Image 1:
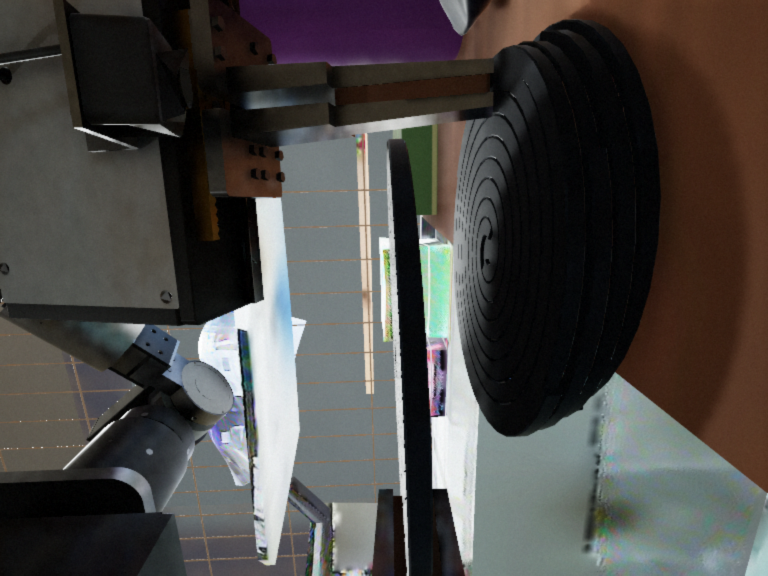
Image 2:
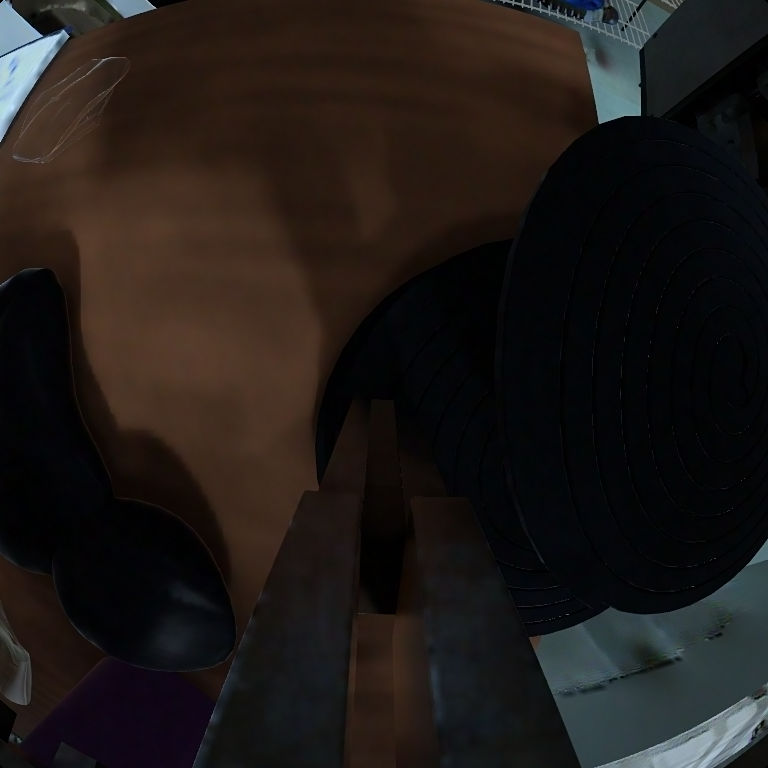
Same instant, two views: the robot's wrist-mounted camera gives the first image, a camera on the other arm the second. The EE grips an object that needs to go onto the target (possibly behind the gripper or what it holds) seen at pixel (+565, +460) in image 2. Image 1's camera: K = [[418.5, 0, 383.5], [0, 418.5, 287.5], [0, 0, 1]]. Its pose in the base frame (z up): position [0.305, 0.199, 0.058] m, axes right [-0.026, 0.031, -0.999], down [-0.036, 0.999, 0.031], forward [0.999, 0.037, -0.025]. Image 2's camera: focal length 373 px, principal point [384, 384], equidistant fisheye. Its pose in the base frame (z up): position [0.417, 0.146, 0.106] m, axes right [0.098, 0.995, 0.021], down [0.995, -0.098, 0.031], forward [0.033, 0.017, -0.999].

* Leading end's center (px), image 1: [409, 357]
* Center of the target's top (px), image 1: [485, 249]
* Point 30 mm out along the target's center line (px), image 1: [396, 252]
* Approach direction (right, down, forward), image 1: [1.00, -0.03, 0.02]
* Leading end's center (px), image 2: [723, 371]
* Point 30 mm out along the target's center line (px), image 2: [634, 493]
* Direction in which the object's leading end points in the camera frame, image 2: [-0.04, -0.06, 1.00]
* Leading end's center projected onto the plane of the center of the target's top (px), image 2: [650, 370]
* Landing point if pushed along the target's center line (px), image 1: [506, 354]
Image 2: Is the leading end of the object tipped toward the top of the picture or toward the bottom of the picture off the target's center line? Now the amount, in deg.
2° up
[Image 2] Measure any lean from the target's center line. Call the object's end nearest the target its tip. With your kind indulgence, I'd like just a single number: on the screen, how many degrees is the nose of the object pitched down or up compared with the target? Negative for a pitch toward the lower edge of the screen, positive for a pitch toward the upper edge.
+2°
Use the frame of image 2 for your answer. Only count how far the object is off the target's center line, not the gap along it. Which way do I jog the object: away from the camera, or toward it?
toward
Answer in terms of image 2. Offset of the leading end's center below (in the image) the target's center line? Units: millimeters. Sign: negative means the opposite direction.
-28
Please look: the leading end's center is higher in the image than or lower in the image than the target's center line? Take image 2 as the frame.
Higher
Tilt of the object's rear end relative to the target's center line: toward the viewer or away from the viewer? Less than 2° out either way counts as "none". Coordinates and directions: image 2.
none
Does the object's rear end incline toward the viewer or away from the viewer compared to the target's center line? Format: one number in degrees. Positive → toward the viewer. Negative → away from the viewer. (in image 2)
-1
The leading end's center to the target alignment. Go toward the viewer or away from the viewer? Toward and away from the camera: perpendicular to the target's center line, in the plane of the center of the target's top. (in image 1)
Away
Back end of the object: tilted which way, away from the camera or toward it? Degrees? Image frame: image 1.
Away from the camera, 2°
